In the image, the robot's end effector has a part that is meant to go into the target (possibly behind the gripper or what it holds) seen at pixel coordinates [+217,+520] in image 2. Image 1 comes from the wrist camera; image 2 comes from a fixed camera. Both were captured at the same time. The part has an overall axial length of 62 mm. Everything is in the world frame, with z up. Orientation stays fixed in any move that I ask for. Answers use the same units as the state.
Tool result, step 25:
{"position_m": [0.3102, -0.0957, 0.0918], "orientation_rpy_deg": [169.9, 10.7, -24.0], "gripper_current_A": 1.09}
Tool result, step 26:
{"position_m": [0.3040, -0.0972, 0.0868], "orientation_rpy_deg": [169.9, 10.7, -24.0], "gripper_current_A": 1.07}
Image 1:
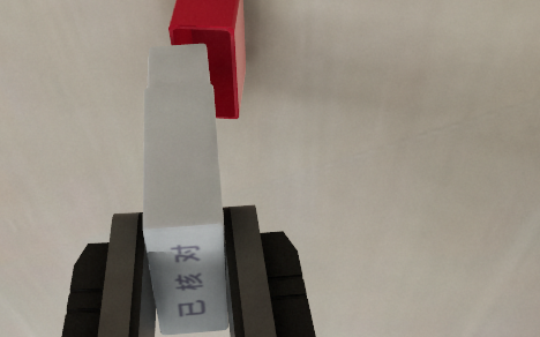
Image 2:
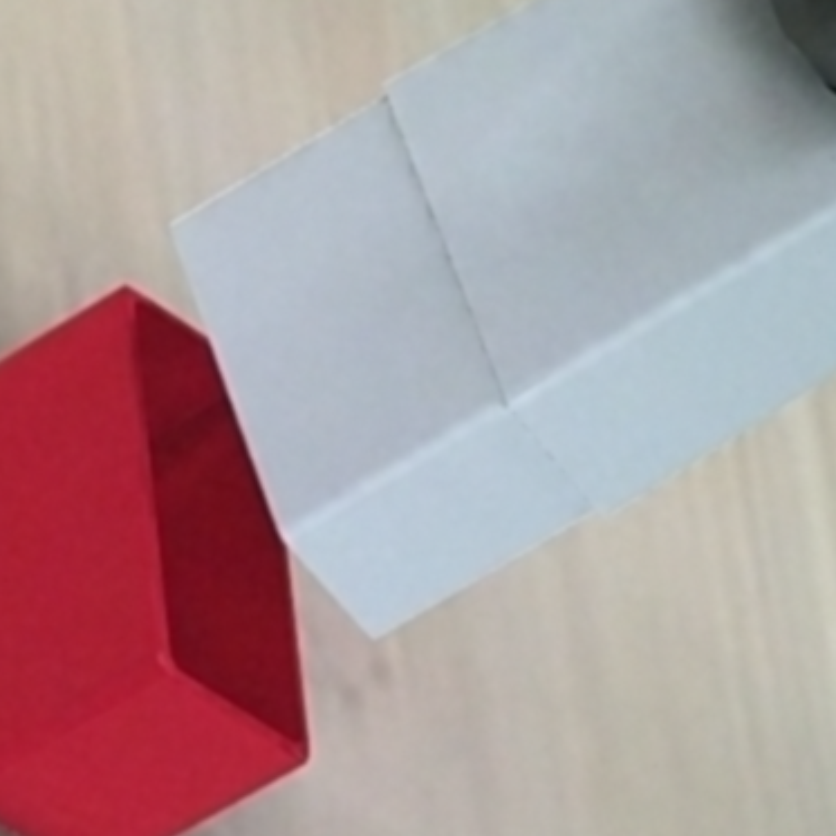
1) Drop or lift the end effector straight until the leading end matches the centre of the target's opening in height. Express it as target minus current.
[0.0000, 0.0000, -0.0096]

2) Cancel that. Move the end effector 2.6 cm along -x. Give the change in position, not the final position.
[-0.0260, 0.0000, 0.0000]
